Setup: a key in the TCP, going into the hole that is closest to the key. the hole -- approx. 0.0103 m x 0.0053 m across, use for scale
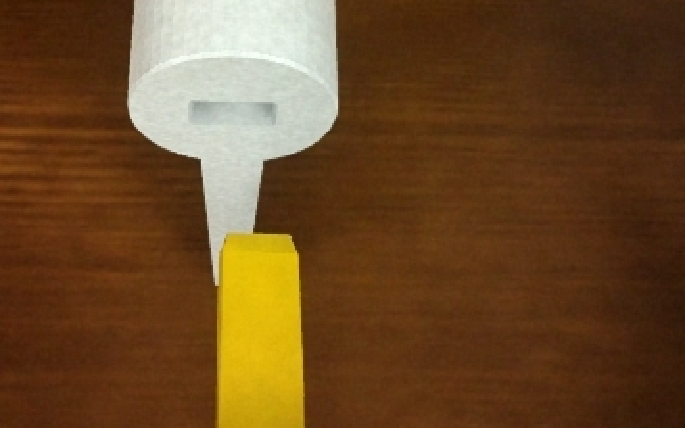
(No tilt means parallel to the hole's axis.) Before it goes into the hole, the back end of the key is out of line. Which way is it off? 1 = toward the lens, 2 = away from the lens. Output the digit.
1
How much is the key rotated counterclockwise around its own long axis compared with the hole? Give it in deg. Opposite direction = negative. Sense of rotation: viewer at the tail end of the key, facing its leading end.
-2.6
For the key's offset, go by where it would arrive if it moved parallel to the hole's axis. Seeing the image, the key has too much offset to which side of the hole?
The right
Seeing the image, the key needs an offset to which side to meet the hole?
The left
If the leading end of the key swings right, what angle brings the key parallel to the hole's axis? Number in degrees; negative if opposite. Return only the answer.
0.9
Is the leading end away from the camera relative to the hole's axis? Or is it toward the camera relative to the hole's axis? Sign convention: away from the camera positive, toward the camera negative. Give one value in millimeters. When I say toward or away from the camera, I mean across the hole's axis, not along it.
-7
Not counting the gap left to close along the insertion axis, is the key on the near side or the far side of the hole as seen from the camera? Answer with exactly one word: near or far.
near
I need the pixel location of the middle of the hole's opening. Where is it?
(232, 113)
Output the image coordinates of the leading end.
(257, 235)
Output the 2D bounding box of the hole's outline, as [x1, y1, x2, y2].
[187, 100, 278, 125]
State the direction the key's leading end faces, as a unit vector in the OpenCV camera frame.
[-0.03, -0.77, 0.64]
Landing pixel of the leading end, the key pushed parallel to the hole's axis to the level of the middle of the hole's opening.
(259, 80)
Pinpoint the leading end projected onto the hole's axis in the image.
(229, 264)
